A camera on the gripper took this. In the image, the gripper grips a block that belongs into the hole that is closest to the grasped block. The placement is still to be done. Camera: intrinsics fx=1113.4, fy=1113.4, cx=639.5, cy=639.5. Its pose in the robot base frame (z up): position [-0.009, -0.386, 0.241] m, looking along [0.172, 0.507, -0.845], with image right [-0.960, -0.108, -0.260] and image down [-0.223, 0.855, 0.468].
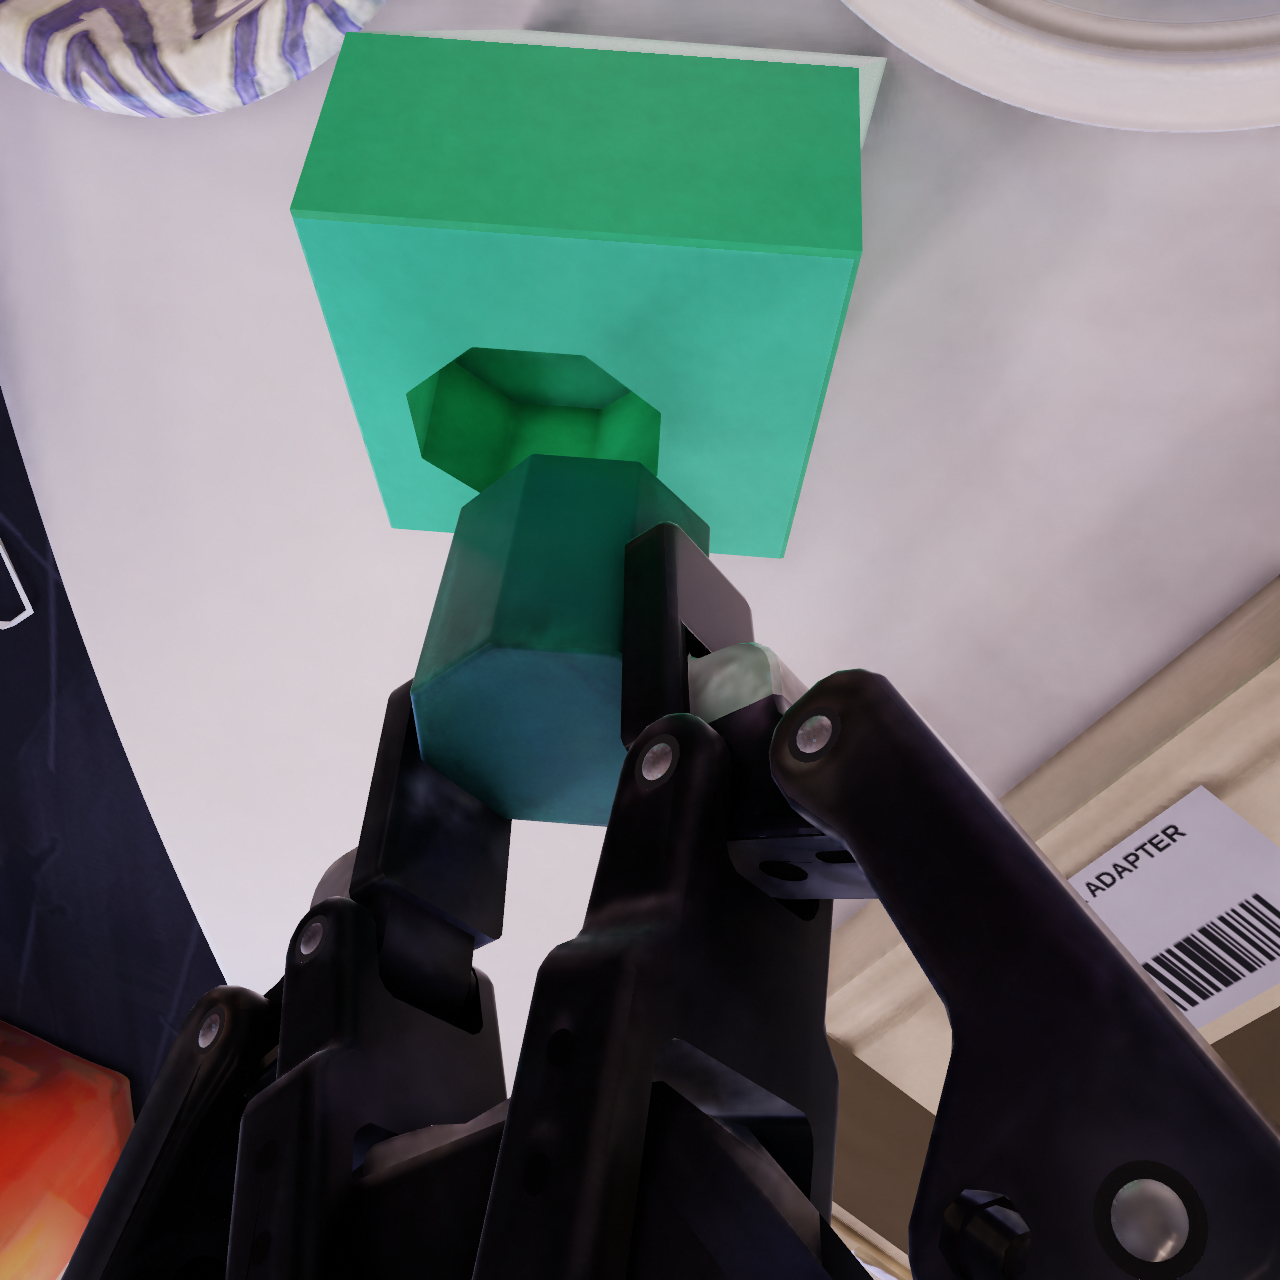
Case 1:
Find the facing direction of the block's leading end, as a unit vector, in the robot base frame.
[0.21, -0.28, -0.94]

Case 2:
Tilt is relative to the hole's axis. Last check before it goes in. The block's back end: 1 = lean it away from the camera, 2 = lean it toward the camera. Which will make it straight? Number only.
1

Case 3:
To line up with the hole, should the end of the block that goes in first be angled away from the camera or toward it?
toward

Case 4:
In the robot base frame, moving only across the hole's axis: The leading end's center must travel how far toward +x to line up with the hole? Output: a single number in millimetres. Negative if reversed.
9.4

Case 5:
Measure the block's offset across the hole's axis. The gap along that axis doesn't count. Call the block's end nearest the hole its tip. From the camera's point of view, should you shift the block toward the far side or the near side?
The near side

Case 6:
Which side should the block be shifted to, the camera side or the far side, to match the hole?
The camera side, 3.5 mm.

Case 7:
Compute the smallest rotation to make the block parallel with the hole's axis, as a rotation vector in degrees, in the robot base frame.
[-16, -1, -3]

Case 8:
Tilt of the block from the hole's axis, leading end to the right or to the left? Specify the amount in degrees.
2° right

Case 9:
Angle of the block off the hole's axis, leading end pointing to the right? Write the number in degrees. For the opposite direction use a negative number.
2

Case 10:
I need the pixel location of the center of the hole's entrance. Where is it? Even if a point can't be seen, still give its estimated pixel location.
(536, 436)

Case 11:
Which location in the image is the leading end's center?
(585, 553)

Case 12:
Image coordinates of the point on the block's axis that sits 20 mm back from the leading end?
(571, 643)

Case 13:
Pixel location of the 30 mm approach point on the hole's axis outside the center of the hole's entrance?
(512, 593)

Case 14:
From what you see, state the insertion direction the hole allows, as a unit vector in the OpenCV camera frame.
[0.08, -0.88, 0.46]

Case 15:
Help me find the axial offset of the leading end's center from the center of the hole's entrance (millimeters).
18.9

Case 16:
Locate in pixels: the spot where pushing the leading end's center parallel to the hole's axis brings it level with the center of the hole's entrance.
(596, 458)

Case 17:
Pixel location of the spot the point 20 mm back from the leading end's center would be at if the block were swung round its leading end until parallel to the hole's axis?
(572, 664)
